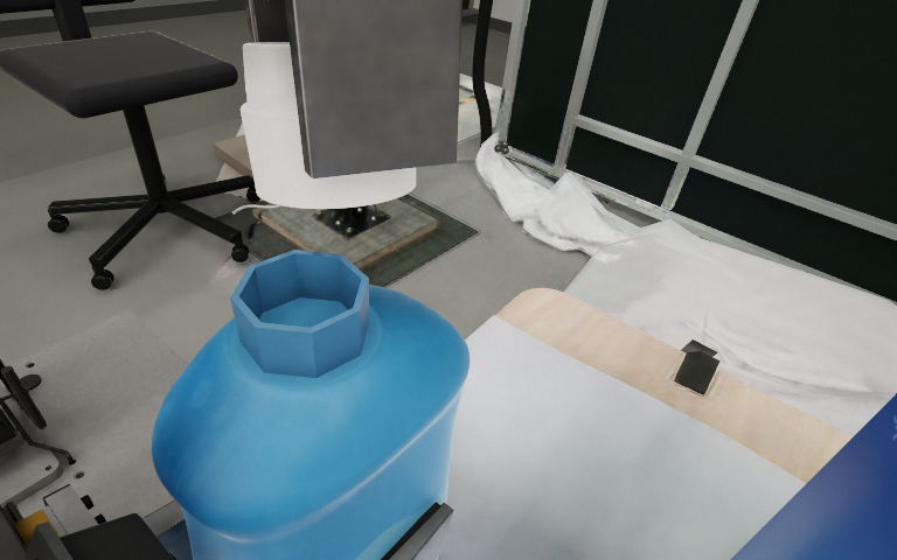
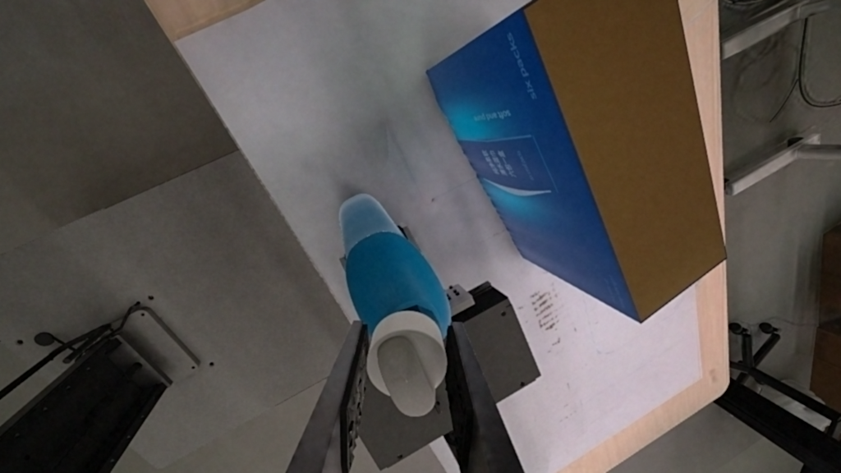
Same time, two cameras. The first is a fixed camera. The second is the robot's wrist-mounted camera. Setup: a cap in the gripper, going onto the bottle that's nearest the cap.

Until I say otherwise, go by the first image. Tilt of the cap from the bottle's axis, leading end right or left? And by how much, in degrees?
right, 2°
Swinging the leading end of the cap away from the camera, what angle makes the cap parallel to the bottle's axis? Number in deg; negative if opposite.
13
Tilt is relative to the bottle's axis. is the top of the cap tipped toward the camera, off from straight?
no
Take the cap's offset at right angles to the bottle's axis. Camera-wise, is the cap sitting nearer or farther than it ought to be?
farther
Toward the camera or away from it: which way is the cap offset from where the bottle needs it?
Away
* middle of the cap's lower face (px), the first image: (338, 184)
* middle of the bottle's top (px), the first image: (302, 287)
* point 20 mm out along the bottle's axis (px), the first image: (293, 198)
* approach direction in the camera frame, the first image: [-0.09, 0.78, 0.61]
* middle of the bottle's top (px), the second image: (419, 339)
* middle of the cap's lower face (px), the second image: (407, 342)
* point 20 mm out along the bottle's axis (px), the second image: (430, 365)
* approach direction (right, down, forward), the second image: [-0.27, -0.28, 0.92]
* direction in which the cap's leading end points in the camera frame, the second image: [-0.04, -0.27, 0.96]
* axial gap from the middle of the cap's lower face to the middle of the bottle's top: 15.8 mm
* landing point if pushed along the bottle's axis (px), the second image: (399, 323)
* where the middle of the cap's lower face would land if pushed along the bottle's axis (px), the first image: (340, 248)
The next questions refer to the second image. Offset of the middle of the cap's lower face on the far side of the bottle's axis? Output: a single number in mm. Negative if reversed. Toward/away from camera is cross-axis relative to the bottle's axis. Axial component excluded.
-13.9
